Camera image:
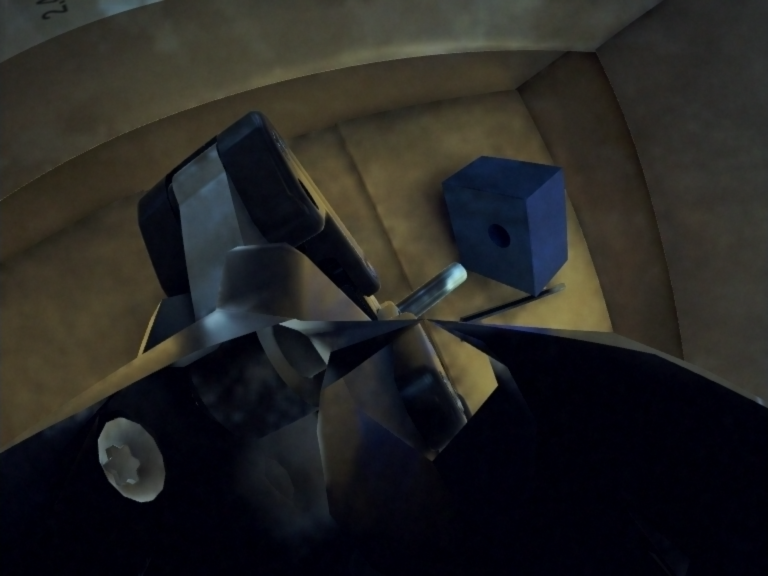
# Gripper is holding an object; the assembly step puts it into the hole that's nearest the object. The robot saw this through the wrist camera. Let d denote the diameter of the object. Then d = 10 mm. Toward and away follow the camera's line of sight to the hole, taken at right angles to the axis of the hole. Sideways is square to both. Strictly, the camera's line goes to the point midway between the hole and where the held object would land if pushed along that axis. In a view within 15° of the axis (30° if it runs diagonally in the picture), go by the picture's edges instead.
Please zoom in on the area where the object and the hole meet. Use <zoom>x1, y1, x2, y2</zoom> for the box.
<zoom>380, 180, 540, 340</zoom>
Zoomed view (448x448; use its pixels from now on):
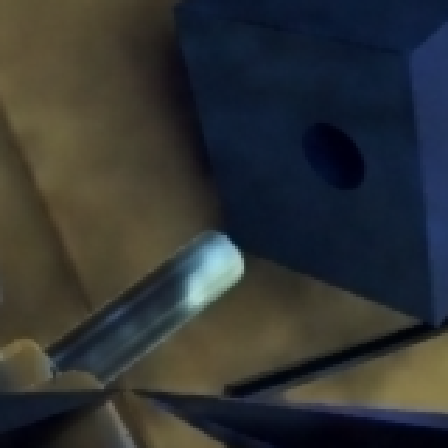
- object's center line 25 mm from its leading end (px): [115, 335]
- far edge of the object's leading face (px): [208, 266]
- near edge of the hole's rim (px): [352, 140]
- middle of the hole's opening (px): [333, 156]
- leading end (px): [221, 255]

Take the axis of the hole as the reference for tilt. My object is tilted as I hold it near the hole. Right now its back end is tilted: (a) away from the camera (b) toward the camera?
b

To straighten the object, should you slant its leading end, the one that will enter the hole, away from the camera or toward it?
toward

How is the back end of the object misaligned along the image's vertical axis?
Tilted up

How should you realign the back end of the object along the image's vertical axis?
Tilt it down

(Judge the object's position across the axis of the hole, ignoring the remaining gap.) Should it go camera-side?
Yes.
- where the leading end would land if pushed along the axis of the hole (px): [327, 161]
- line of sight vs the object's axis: 55 degrees
